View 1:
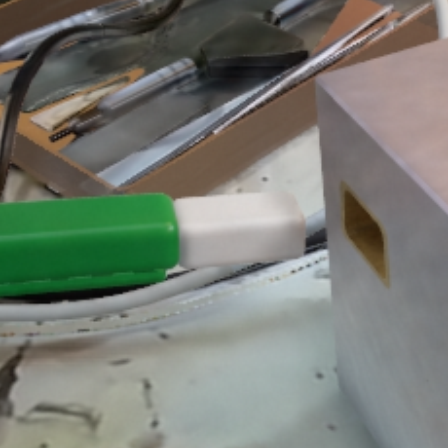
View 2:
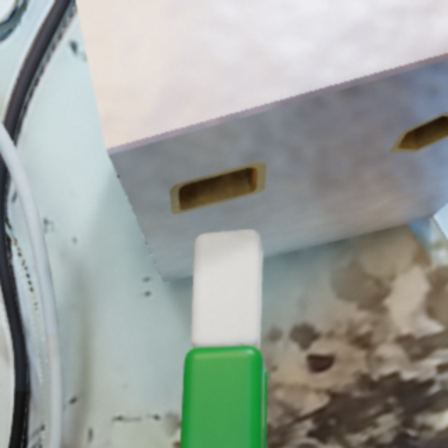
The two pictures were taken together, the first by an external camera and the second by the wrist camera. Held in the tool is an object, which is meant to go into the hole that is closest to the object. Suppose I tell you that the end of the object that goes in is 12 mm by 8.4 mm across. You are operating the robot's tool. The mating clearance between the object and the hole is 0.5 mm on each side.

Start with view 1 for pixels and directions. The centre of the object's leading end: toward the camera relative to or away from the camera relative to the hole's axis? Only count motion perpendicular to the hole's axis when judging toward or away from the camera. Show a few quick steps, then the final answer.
View 1: leading end at x=300, y=224, hole at x=363, y=232
View 2: leading end at x=229, y=239, hole at x=217, y=189
Let g be the gap along the axis, d the offset away from view 1's camera, and s the offset downward in view 1
s ≈ -4.1 mm
In view 1 it looks 8.0 mm out along the axis: 0.94 g + 0.34 d + 0.01 s = 8.0
In view 2 it looks 0.3 mm across the axis (right is positive): -0.8 d + 0.59 s = 0.3
Solving: g = 9.8 mm, d = -3.4 mm
Answer: toward
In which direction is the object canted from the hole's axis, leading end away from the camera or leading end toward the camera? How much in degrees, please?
5° toward
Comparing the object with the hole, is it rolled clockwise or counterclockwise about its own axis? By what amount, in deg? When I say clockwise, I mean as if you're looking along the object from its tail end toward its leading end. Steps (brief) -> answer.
Across its leading end, its midline runs from x=299, y=245 to x=300, y=202
Matched to the hole, that would run from x=298, y=243 to x=301, y=204
So it's rolled about 8° counterclockwise
Answer: 8° counterclockwise
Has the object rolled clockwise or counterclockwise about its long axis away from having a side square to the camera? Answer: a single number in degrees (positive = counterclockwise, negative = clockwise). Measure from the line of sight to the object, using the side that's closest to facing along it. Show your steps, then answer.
Across its leading end, its midline runs from x=299, y=245 to x=300, y=202
Square to the camera, that would run from x=302, y=248 to x=298, y=199
So it's rolled about 28° clockwise
Answer: -28
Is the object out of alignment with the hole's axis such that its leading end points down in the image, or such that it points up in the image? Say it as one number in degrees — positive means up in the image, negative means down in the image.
-14
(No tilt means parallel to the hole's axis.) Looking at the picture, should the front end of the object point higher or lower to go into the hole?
higher
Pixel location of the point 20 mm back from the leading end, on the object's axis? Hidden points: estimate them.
x=154, y=235
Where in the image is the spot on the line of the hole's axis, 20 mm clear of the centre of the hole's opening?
x=236, y=277
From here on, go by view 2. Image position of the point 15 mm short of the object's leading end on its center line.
x=226, y=337
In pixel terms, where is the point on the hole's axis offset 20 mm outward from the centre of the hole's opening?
x=241, y=313
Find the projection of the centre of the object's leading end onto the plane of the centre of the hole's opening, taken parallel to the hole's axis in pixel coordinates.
x=216, y=174
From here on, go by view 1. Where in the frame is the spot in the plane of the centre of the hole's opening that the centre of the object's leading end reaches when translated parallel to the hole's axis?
x=362, y=202
